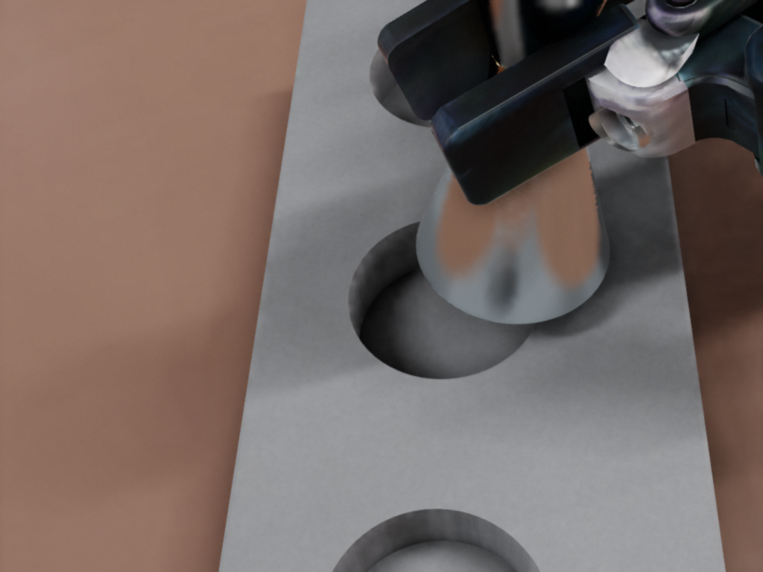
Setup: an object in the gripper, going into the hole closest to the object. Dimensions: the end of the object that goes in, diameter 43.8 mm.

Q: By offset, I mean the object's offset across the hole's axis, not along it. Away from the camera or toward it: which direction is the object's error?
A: Away from the camera.
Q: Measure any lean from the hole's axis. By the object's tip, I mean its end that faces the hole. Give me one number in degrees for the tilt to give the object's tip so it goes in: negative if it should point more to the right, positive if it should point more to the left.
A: -5°
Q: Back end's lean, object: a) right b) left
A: a
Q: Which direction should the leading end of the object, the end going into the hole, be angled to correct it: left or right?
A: right
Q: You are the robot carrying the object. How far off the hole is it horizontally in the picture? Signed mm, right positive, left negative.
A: +16.4 mm
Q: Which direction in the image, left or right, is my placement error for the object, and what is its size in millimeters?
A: Right, 16.4 mm
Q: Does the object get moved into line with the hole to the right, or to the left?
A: left
